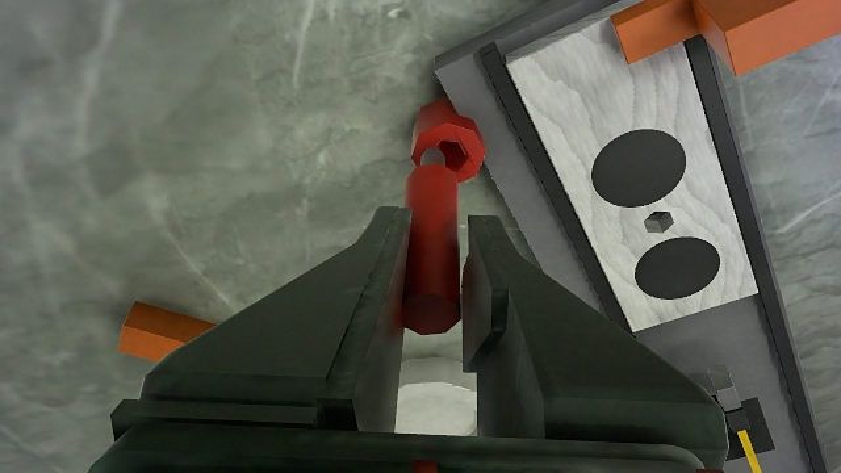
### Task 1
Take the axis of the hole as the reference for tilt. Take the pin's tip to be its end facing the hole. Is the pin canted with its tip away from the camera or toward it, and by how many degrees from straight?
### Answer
Tip toward the camera, 4°
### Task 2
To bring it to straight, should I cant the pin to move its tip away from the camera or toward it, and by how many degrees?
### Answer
Tip away from the camera, 4°
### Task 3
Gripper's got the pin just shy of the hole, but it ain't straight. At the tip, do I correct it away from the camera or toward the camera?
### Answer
Away
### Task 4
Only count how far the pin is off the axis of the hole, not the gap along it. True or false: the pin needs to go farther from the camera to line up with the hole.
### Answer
True
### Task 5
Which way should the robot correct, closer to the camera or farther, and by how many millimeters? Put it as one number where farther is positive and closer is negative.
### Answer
+2 mm
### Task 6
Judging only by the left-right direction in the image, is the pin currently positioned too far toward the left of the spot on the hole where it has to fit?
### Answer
Yes
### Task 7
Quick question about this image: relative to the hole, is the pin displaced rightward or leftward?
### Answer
It's displaced leftward.
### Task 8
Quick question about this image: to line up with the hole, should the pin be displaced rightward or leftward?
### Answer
It should be displaced rightward.
